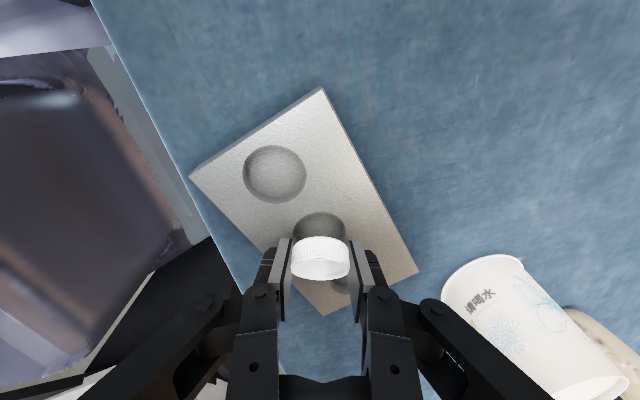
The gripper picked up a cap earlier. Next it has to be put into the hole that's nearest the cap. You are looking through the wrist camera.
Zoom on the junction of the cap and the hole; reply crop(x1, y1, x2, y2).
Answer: crop(260, 190, 370, 300)
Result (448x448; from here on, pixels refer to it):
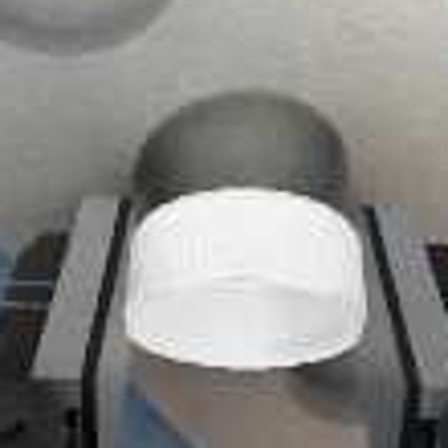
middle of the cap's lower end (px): (246, 235)
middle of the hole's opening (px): (241, 182)
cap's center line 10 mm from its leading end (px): (245, 304)
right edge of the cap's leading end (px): (356, 233)
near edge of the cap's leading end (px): (230, 182)
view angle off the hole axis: 37°
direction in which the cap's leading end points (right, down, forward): [0.01, -0.80, 0.60]
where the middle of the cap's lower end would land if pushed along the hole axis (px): (238, 182)
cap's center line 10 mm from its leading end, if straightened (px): (253, 285)

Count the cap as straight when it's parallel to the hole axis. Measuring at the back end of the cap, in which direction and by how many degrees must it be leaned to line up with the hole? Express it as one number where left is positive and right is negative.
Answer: -8°

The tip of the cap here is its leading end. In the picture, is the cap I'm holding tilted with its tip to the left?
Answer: No

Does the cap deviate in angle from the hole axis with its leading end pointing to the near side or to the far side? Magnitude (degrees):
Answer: 24° to the near side

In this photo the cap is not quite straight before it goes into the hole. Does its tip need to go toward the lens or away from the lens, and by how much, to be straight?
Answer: Away from the lens, 24°
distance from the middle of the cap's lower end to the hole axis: 0.5 mm
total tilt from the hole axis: 25°
